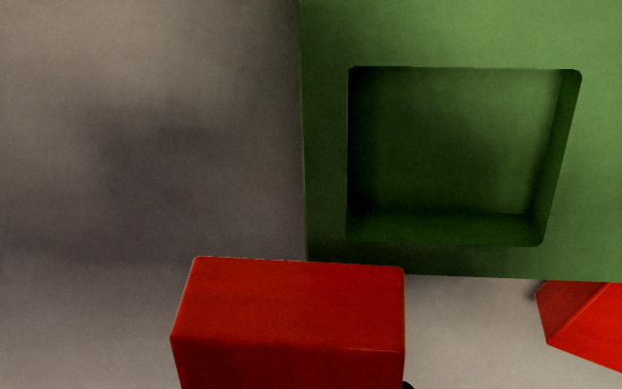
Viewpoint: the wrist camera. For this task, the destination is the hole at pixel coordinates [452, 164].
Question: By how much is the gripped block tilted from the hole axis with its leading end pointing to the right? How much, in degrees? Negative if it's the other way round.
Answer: 1

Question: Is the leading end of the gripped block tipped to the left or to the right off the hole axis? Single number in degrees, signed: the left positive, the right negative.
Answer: -1

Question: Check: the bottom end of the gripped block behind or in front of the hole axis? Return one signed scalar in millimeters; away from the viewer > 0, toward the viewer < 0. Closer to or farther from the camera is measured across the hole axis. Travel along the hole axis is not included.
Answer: 20.3

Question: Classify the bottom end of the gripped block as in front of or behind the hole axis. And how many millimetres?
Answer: behind, 20.3 mm

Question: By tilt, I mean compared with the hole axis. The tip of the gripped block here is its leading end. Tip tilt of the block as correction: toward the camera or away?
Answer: As correction, the tip should be tilted 3° away from the camera.

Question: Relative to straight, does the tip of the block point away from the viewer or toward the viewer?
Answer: toward

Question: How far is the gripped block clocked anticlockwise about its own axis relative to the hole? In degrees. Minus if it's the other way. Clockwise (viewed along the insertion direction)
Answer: 0

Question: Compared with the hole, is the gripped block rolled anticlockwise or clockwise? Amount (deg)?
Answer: 0°

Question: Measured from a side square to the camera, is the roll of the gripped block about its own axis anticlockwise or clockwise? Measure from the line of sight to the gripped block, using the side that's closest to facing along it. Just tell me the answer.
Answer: anticlockwise
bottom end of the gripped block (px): (300, 326)
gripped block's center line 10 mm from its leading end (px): (293, 379)
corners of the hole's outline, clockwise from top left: (346, 65), (584, 69), (541, 247), (344, 240)
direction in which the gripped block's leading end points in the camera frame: [0.10, -0.65, 0.76]
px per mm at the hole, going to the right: 6.3
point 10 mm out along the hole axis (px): (457, 202)
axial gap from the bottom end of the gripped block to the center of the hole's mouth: 17.0 mm
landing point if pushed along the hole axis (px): (309, 255)
